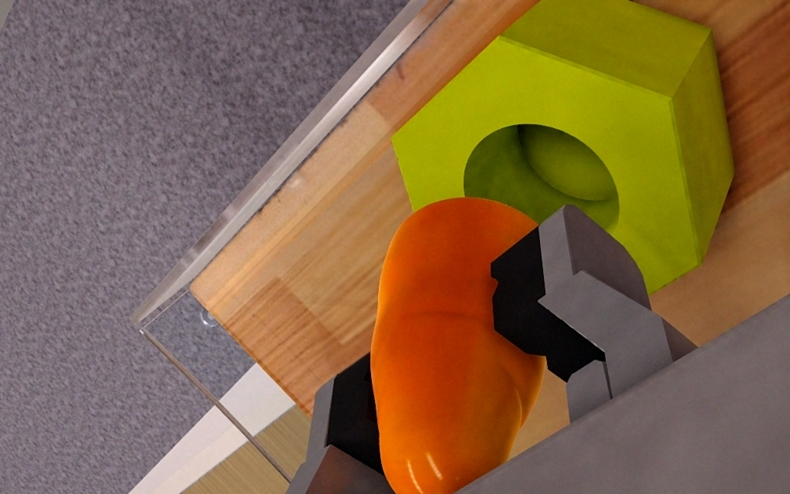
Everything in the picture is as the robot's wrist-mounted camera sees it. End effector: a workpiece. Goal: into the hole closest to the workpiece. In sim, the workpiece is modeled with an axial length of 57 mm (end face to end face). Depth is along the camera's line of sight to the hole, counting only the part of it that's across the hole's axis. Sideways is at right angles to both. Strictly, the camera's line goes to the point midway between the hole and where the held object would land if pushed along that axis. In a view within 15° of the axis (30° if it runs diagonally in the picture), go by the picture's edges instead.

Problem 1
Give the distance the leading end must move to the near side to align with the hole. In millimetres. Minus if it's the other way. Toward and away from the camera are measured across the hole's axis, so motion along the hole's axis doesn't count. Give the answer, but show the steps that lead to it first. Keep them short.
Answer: Leading end at (475, 275), hole at (538, 199)
Gap along the axis ≈ 29.8 mm
Pushed straight in, it lands at (529, 203)
Its miss has a component of 8.2 px to the far side
Scale that way ≈ 4.33 px/mm
Offset = 8.2 / 4.33 = 1.9 mm
So: 1.9
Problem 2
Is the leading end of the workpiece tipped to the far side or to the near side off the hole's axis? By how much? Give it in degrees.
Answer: Far side, 7 deg
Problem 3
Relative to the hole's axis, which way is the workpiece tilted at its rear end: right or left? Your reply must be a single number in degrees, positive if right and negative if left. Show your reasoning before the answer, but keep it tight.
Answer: Leading end at (475, 275)
50 mm back along its center line: (421, 472)
If it were straight, that would be at (340, 457)
The difference has a component of 73.1 px right
At about 7.69 px/mm, that's 73.1 / 7.69 = 9.5 mm
Its rear end leans asin(9.5 / 50) = 11° that way, so its leading end points left
So: 11
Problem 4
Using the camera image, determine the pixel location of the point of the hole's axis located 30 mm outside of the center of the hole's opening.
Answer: (485, 272)
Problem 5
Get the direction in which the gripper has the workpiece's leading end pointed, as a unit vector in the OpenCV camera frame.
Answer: [0.21, -0.48, 0.85]
